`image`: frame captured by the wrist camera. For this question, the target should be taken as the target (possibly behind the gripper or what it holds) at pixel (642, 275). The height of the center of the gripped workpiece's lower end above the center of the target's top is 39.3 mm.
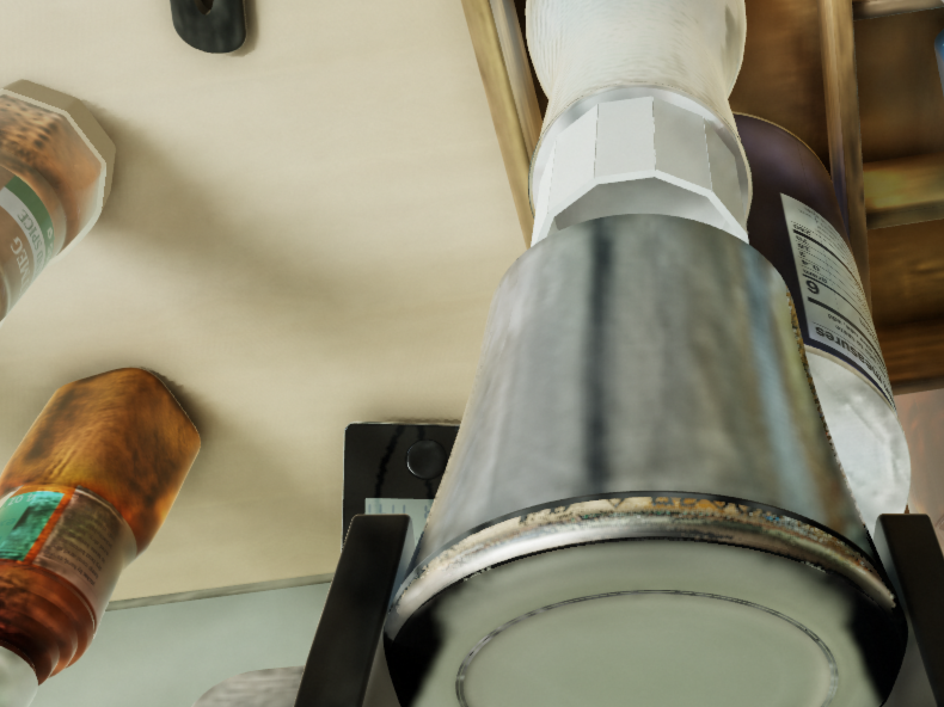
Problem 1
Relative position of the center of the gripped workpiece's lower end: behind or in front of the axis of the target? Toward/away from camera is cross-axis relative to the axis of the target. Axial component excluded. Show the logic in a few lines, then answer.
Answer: Leading end at (643, 333), target at (642, 275)
Gap along the axis ≈ 39.3 mm
Pushed straight on, it lands at (642, 220)
Its miss has a component of 54.7 px toward the viewer
Scale that way ≈ 4.94 px/mm
Offset = 54.7 / 4.94 = 11.1 mm
=> In front
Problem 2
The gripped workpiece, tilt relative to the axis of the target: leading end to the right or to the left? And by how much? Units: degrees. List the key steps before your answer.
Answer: Leading end at (643, 333)
50 mm back along its center line: (647, 609)
If it were straight, that would be at (646, 548)
The difference has a component of 0.1 px to the right
At about 8.0 px/mm, that's 0.1 / 8.0 = 0.0 mm
Its back end leans asin(0.0 / 50) = 0° that way
=> 0°
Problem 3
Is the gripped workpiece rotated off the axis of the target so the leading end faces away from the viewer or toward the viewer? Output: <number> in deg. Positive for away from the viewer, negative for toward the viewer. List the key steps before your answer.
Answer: If it were straight, the gripped workpiece would be seen about 31° from end-on
It's seen about 45° from end-on
Its back end leans 45 - 31 = 14° away from the viewer, so its leading end points toward the viewer
=> -14
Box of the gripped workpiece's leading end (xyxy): [487, 213, 796, 432]
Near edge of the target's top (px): (640, 169)
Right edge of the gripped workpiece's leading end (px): (796, 333)
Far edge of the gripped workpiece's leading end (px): (645, 433)
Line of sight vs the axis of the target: 28°
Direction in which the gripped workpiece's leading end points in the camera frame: [-0.06, -0.79, 0.61]
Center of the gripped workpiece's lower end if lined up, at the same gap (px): (644, 393)
